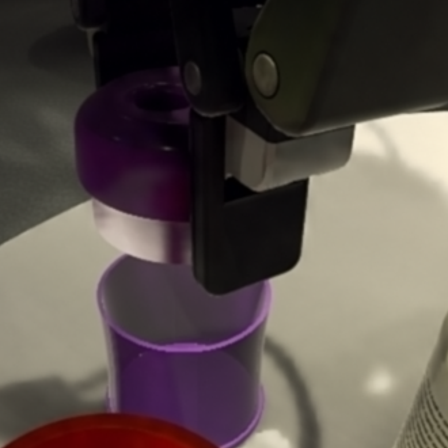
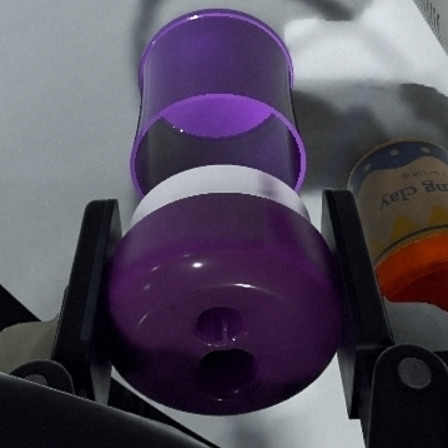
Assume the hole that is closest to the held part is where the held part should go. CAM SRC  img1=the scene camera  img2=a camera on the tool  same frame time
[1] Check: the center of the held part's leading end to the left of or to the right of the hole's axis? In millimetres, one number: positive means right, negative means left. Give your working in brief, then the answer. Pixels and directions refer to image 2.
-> Leading end at (221, 238), hole at (218, 167)
Gap along the axis ≈ 23.1 mm
Pushed straight in, it lands at (219, 169)
Its miss has a component of 1.0 px right
Scale that way ≈ 4.04 px/mm
Offset = 1.0 / 4.04 = 0.2 mm
Answer: +0.2

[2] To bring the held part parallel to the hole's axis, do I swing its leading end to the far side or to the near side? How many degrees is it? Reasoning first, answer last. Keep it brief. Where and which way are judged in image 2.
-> Leading end at (221, 238)
20 mm back along its center line: (223, 315)
If it were straight, that would be at (223, 317)
The difference has a component of 1.7 px to the near side
At about 3.64 px/mm, that's 1.7 / 3.64 = 0.5 mm
Its rear end leans asin(0.5 / 20) = 1° that way, so its leading end points to the far side
Answer: near side, 1°

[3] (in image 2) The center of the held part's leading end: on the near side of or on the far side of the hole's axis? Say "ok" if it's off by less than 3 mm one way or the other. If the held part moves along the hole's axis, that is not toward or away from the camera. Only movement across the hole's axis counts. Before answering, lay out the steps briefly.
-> Image 2: leading end at (221, 238), hole at (218, 167)
Image 1: leading end at (182, 211), hole at (184, 289)
Let g be the gap along the axis, d the offset away from image 2's camera, and s the offset to the right in image 2
s ≈ 0.2 mm
In image 2 it looks 15.1 mm out along the axis: 0.64 g + 0.77 d = 15.1
In image 1 it looks 17.5 mm out along the axis: 0.77 g - 0.28 d - 0.58 s = 17.5
Solving: g = 23.0 mm, d = 0.5 mm
Answer: ok

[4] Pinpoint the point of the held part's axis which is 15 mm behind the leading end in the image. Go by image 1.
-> (184, 150)

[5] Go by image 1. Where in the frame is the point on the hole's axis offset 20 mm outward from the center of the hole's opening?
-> (183, 221)

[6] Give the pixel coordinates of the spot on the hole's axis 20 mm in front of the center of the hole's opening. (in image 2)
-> (219, 226)

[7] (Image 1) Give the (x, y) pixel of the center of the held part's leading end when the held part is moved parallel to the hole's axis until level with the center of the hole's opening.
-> (182, 290)
